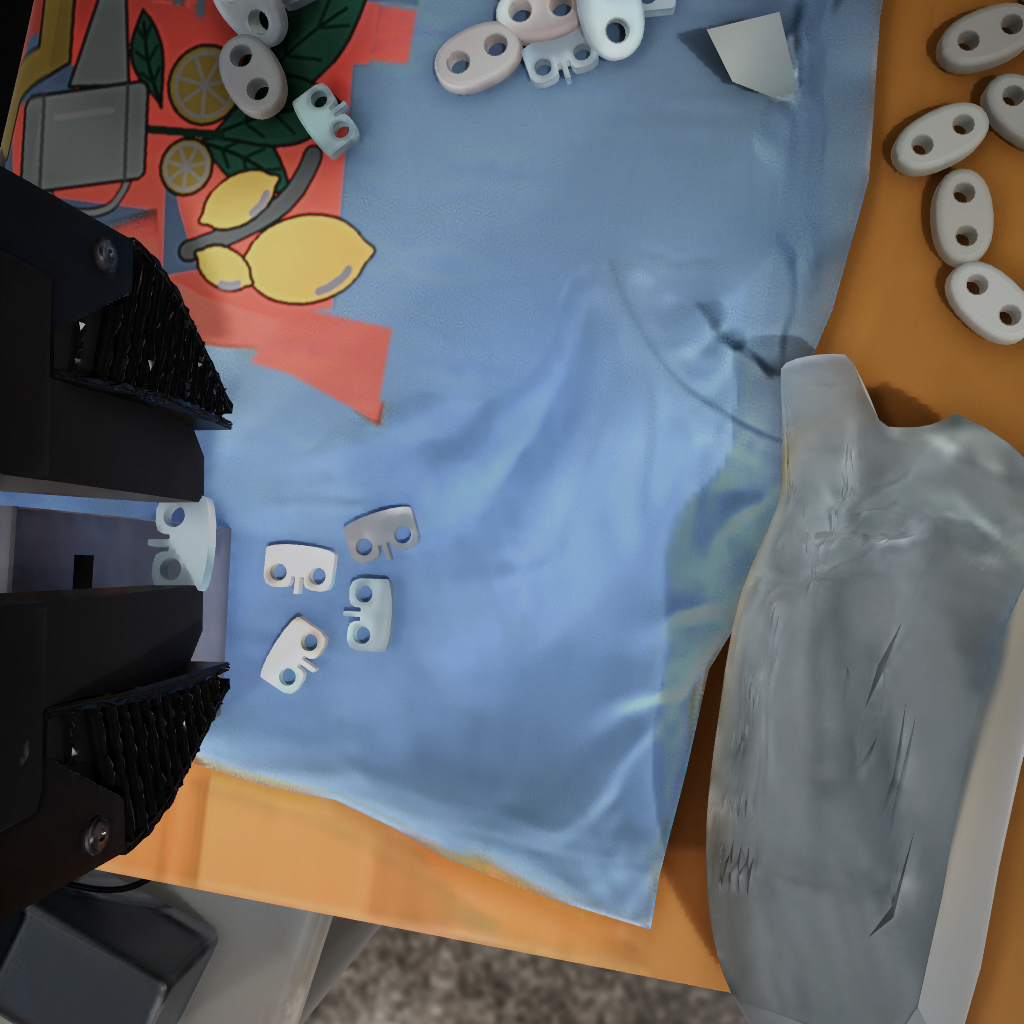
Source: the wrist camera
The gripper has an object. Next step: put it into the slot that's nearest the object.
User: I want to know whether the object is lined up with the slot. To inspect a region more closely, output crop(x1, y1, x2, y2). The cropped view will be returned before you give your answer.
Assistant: crop(0, 390, 460, 850)
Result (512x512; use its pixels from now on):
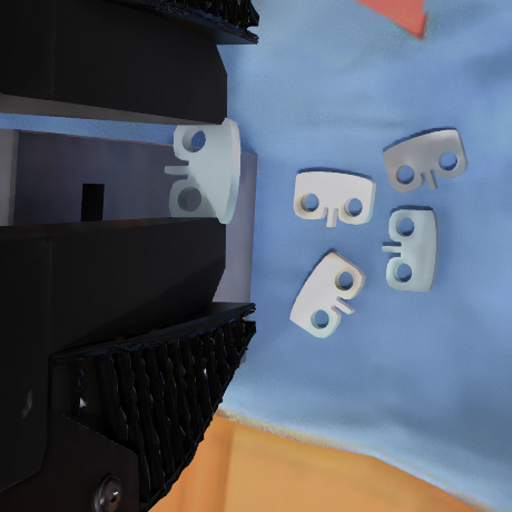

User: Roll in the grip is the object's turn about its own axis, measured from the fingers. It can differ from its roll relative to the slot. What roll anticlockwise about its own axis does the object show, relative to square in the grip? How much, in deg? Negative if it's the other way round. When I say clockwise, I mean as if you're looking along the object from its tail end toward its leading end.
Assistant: -7

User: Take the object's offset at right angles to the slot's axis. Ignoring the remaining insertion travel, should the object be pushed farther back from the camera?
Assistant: No.

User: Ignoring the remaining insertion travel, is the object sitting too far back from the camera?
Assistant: Yes.

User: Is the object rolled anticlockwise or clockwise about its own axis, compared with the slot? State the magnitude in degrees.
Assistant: Clockwise, 6°

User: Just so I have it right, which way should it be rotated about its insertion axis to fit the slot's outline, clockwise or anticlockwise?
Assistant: Anticlockwise

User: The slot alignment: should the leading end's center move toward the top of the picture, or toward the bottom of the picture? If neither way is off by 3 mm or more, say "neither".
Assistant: Down

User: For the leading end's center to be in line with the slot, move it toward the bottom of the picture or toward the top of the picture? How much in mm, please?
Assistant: Down, 13.6 mm

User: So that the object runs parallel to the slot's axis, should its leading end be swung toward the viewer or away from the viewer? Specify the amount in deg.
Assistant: Toward, 1°

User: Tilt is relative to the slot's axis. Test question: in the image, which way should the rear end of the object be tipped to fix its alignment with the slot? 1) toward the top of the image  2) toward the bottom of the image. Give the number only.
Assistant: 2

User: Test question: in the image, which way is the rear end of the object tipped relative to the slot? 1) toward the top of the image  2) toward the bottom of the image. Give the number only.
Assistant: 1

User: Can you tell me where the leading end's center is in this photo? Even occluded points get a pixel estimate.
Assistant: (169, 170)

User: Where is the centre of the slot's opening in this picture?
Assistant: (90, 246)

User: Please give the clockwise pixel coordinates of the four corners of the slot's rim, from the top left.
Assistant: (82, 183), (104, 184), (97, 307), (75, 311)

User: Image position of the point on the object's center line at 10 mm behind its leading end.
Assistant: (223, 170)

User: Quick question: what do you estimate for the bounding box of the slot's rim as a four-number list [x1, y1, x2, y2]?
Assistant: [75, 183, 104, 311]

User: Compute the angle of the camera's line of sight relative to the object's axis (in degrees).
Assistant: 62°

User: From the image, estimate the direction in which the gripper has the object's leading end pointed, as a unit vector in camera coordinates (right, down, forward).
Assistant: [-0.99, 0.00, 0.16]

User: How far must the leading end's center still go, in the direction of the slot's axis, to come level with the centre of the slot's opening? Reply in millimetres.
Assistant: 11.8 mm

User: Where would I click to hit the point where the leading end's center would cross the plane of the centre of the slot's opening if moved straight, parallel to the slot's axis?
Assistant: (105, 168)

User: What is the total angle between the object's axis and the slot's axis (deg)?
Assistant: 2°
